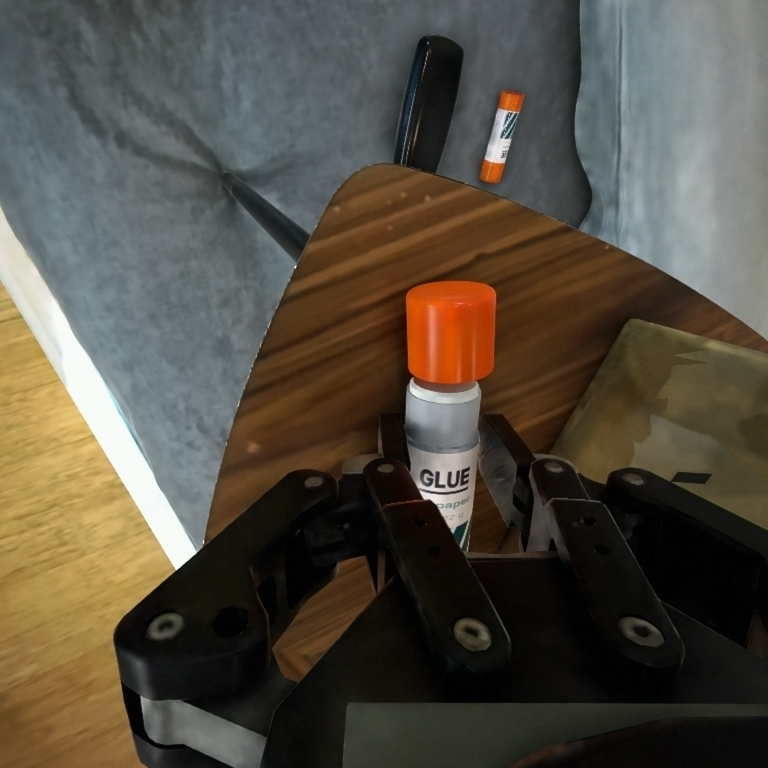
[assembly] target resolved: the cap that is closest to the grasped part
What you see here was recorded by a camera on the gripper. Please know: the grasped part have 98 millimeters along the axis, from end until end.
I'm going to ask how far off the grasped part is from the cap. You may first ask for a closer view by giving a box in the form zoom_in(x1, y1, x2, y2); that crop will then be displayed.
zoom_in(290, 310, 540, 560)
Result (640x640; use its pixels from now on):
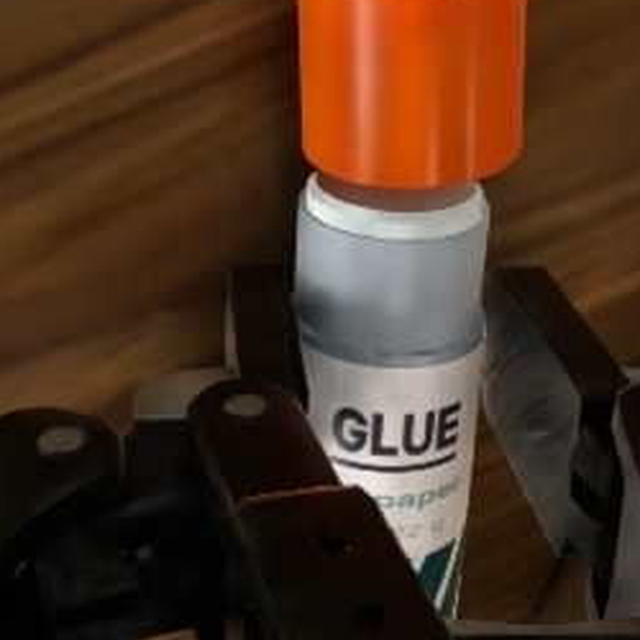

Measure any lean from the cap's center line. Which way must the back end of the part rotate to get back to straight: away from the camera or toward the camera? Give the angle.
Away from the camera, 2°

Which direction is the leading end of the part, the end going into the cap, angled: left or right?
right

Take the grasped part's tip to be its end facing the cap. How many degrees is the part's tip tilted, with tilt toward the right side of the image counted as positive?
4°
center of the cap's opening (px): (411, 145)
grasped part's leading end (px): (395, 179)
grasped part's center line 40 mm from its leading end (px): (377, 445)
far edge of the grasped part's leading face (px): (395, 149)
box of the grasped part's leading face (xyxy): [308, 149, 484, 214]
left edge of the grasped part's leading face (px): (306, 174)
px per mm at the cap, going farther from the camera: 3.0
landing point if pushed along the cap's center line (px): (394, 146)
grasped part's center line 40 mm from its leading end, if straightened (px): (398, 440)
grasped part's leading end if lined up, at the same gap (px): (411, 178)
